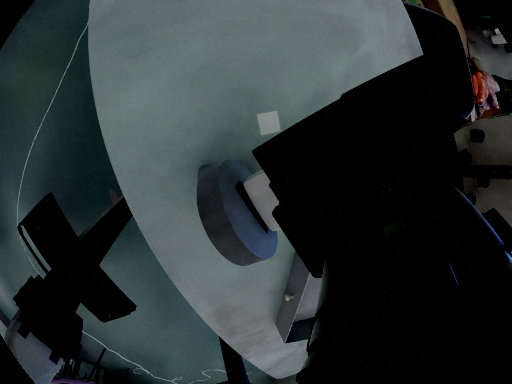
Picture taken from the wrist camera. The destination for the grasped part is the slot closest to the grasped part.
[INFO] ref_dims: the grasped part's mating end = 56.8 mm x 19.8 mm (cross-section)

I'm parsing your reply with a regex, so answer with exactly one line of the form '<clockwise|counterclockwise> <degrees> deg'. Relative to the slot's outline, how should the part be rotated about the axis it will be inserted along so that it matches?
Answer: counterclockwise 9.4 deg

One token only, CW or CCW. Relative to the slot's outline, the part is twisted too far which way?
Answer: CW
